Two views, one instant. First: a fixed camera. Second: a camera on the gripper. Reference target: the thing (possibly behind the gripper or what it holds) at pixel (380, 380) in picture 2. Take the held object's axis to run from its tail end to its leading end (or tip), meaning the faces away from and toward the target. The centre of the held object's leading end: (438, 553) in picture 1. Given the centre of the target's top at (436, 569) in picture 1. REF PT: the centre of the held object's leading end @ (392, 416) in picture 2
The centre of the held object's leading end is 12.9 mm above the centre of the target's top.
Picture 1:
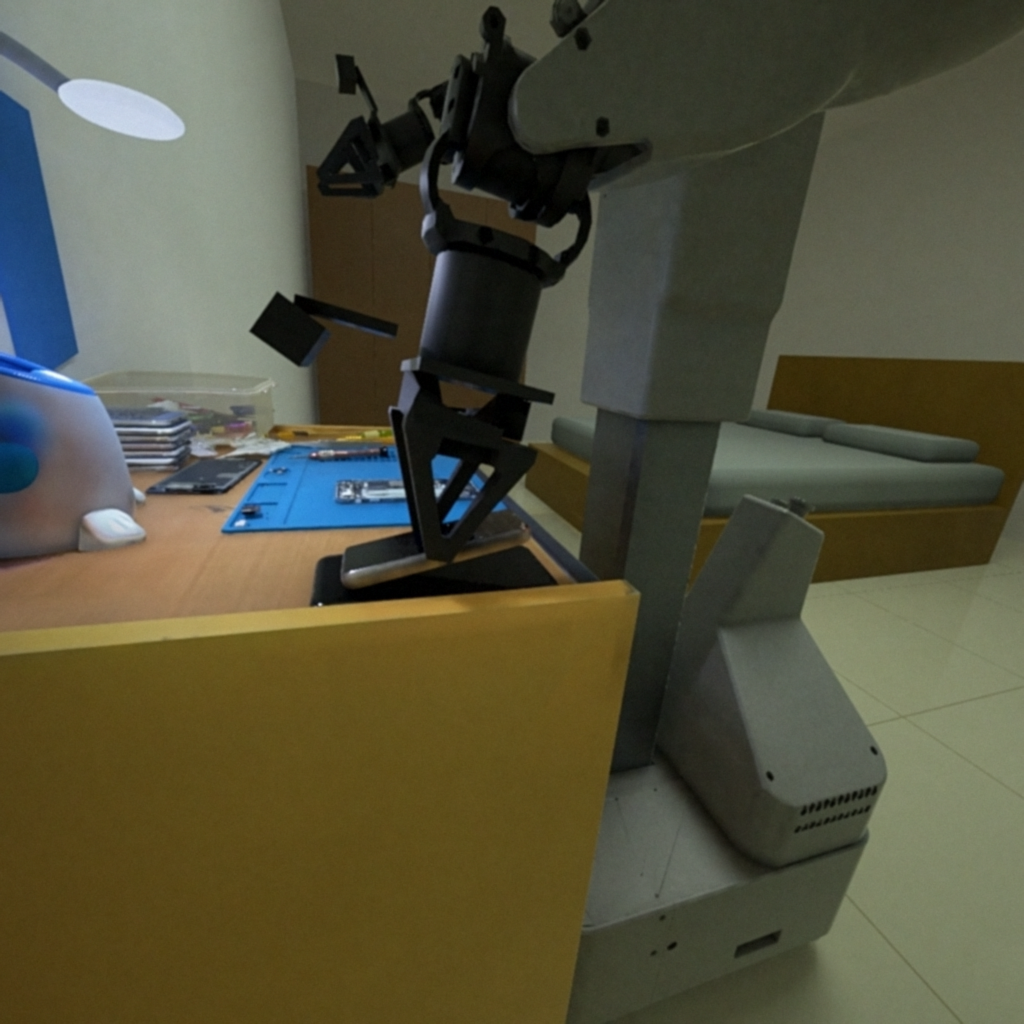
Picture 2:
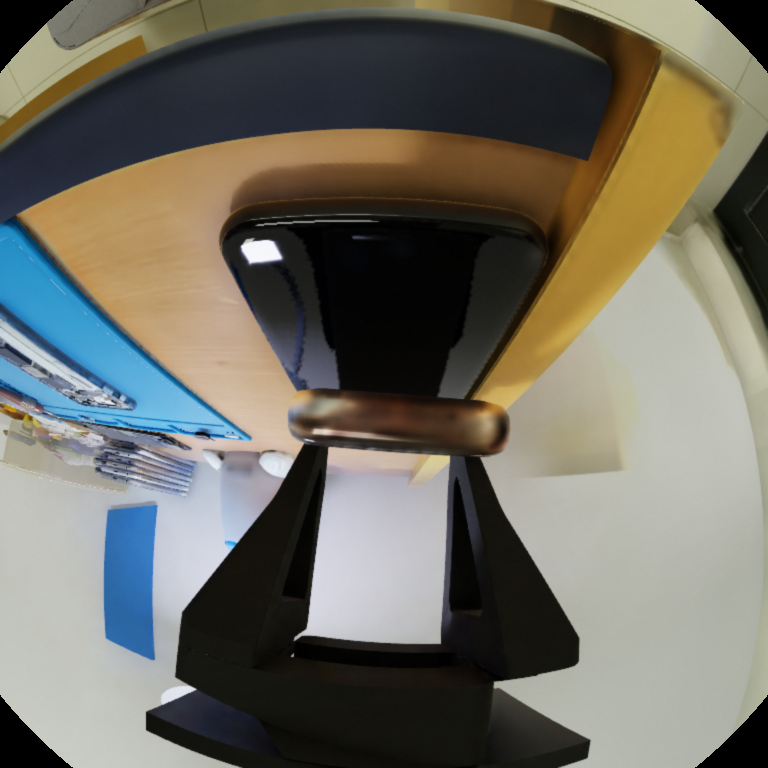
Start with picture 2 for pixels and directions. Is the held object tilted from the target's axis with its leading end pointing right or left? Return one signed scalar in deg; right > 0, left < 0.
3
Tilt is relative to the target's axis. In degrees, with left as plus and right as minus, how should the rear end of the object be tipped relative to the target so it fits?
-3°
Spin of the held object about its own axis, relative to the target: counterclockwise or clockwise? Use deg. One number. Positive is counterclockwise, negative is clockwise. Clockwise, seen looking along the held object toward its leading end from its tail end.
-1
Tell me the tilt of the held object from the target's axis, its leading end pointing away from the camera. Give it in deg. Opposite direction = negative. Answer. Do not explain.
-13
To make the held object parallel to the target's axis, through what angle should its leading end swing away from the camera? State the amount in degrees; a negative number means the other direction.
13
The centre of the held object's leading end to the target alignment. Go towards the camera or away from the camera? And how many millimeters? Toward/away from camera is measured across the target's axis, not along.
Away, 0.1 mm
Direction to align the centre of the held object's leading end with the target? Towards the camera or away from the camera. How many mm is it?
Away, 0.1 mm
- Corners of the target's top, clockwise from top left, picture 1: (317, 554), (525, 542), (563, 585), (309, 608)
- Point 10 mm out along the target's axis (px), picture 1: (437, 554)
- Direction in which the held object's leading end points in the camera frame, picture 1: [0.15, 0.93, 0.33]
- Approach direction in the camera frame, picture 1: [-0.07, 0.95, 0.31]
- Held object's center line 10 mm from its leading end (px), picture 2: (390, 445)
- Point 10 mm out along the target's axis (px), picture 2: (379, 407)
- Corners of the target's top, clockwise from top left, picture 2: (203, 229), (563, 239), (442, 433), (318, 429)
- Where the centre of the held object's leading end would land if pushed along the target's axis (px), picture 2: (393, 380)
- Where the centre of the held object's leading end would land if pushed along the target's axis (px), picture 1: (438, 572)
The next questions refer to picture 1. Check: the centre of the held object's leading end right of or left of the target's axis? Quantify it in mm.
Right, 0.9 mm
